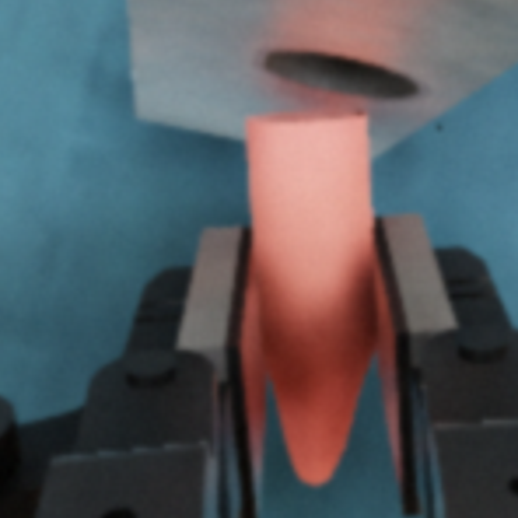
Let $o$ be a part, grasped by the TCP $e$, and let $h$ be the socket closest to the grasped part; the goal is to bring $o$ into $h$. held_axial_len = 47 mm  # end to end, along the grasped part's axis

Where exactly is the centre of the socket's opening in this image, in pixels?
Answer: (339, 75)

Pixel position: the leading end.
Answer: (305, 115)

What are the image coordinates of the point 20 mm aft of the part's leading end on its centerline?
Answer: (313, 271)

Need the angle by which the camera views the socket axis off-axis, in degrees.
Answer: 77

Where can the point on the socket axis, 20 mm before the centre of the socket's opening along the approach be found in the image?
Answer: (308, 245)

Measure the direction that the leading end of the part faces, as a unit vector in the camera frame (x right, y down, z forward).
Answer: [-0.05, -0.99, -0.12]

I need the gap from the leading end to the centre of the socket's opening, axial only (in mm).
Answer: 3

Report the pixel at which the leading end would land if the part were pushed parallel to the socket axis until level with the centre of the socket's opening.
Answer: (309, 92)

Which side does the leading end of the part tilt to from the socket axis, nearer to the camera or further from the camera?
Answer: nearer

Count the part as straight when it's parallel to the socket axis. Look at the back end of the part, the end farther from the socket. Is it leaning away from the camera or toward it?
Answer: Away

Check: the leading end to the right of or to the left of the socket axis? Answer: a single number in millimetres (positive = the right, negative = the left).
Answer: -3

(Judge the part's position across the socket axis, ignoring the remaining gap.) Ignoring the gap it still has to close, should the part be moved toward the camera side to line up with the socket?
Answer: Yes
